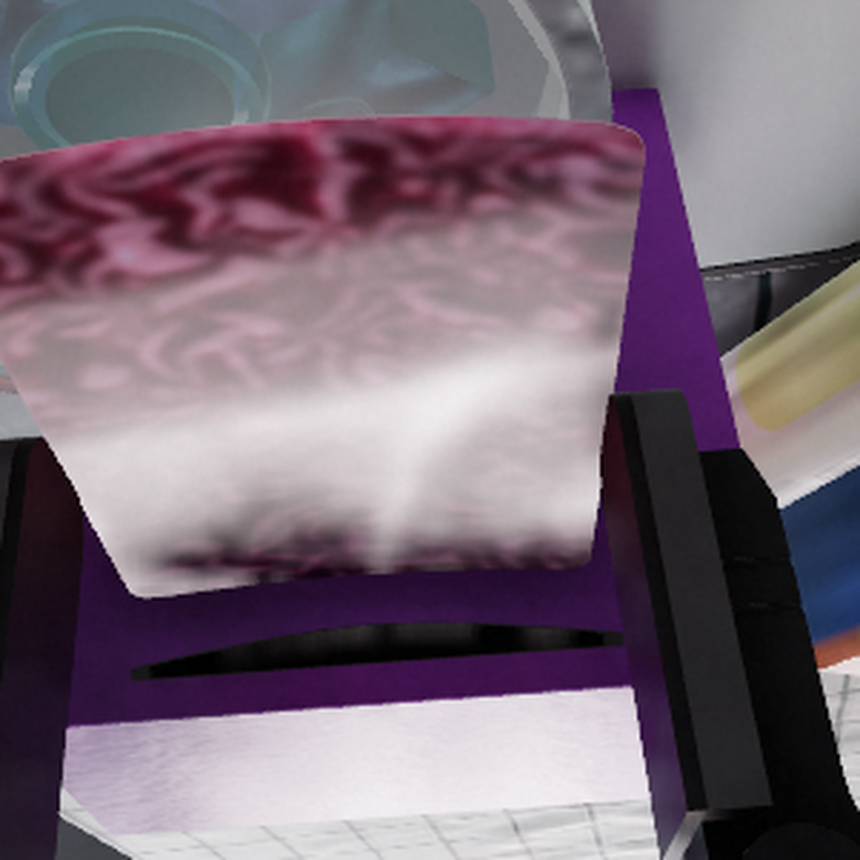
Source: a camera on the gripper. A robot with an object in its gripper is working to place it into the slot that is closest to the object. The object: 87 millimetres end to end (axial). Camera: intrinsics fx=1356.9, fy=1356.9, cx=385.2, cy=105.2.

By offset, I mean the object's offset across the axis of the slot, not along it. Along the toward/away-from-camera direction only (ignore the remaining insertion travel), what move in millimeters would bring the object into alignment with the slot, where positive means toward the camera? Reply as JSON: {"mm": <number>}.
{"mm": 4.1}

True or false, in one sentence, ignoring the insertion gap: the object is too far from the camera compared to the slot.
True, it is too far from the camera.
